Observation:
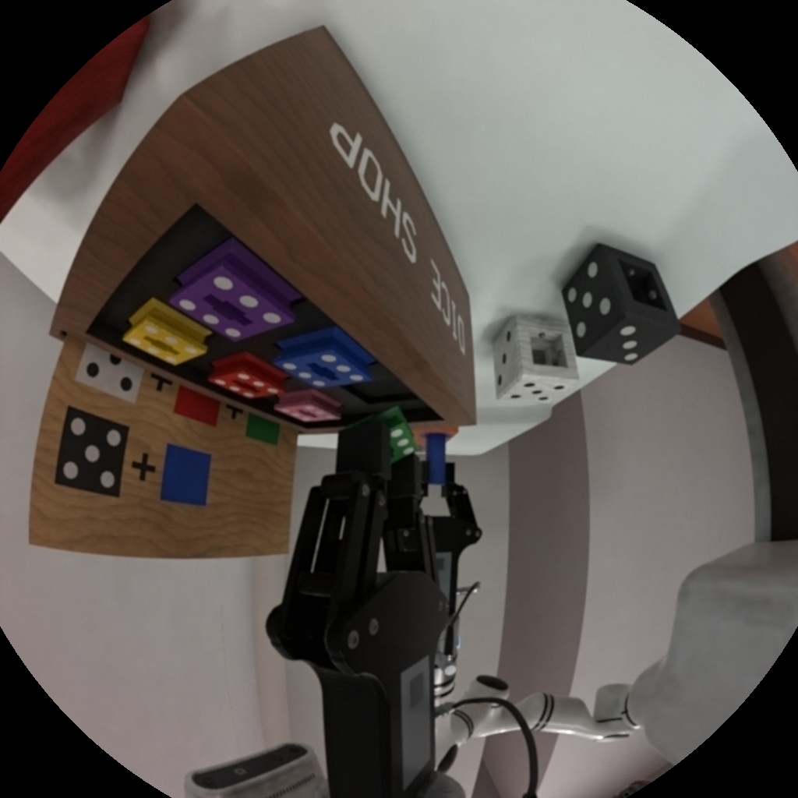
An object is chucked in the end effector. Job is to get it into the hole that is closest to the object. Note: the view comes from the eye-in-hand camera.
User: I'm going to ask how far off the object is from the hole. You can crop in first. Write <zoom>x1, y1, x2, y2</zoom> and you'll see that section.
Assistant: <zoom>310, 330, 470, 490</zoom>
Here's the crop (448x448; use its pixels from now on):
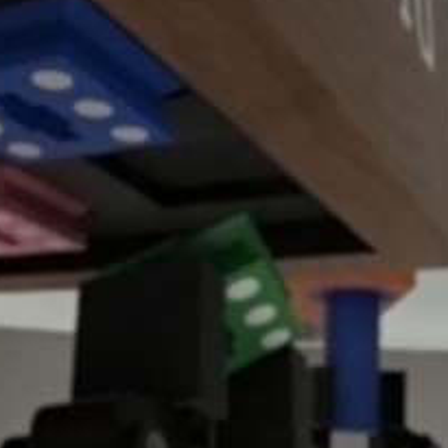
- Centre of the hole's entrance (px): [197, 175]
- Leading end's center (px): [187, 280]
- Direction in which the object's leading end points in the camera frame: [-0.31, -0.72, 0.62]
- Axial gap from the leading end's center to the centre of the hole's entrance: 18.5 mm
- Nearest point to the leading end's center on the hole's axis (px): [190, 286]
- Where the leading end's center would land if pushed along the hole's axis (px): [195, 166]

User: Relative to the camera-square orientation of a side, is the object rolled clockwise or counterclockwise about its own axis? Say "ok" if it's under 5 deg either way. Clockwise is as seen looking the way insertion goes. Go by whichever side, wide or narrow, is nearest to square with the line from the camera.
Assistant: Counterclockwise

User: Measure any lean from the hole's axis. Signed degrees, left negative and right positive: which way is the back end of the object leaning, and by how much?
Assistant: +19°

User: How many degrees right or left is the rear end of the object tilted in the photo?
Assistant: 19° right.

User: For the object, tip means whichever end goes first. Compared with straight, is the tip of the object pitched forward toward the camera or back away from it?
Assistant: The tip is pitched back away from the camera.

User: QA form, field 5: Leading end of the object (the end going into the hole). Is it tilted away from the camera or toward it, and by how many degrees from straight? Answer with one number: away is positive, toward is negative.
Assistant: 24°

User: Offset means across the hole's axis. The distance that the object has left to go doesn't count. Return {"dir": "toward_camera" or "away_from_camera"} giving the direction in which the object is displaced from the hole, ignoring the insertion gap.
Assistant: {"dir": "toward_camera"}

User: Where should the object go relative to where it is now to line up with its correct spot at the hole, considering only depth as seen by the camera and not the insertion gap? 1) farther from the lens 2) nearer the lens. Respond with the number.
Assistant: 1

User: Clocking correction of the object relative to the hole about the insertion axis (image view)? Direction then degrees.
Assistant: CCW 9 deg

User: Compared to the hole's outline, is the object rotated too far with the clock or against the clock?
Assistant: with
